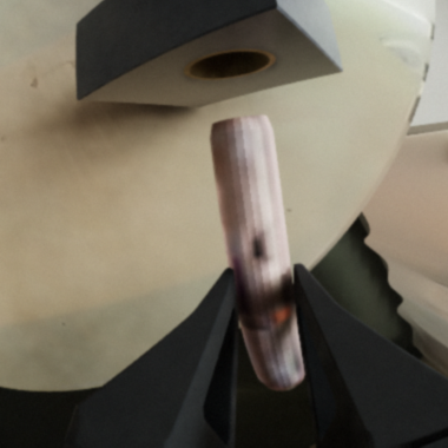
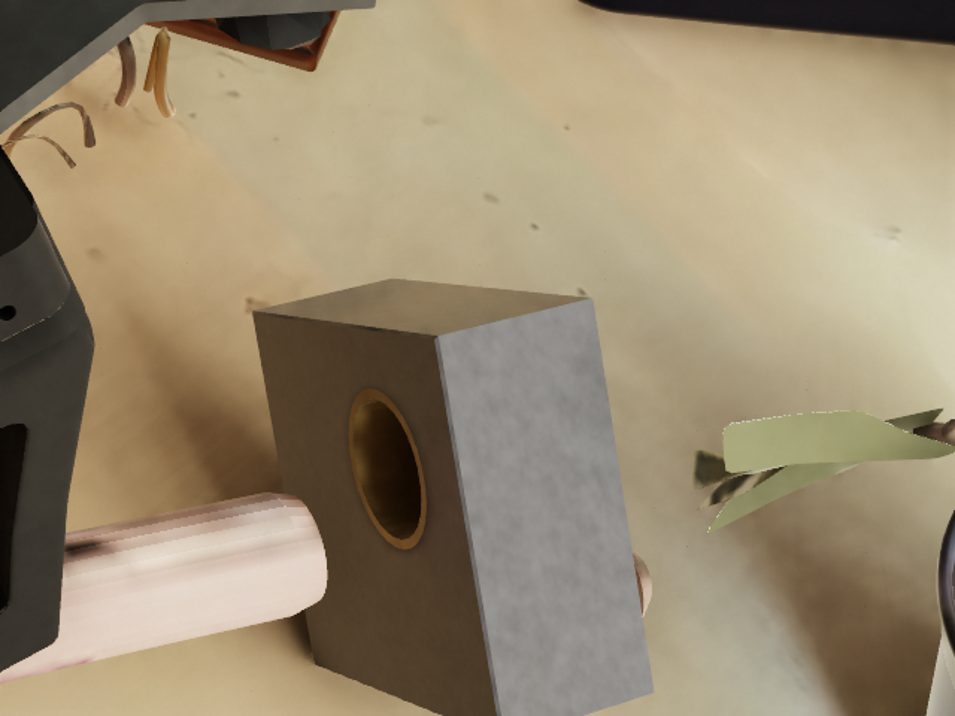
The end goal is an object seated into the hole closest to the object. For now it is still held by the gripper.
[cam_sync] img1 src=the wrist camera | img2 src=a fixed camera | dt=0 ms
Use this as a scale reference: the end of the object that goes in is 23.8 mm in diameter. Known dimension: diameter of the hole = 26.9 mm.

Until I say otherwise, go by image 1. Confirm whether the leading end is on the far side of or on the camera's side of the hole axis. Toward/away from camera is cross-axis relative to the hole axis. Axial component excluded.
far side

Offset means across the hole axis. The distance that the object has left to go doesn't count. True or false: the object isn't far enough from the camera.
False

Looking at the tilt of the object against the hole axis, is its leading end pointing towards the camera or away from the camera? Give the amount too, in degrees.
0.8° away
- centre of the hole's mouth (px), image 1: [229, 66]
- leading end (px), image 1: [239, 120]
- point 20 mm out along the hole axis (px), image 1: [238, 125]
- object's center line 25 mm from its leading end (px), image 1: [249, 187]
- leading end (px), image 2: [302, 548]
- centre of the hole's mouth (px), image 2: [386, 469]
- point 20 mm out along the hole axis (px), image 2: [290, 495]
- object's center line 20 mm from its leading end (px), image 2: [204, 574]
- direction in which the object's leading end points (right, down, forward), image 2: [0.86, -0.21, 0.46]
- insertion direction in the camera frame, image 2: [0.86, -0.22, 0.45]
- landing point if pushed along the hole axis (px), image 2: [382, 525]
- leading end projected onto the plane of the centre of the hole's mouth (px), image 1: [232, 76]
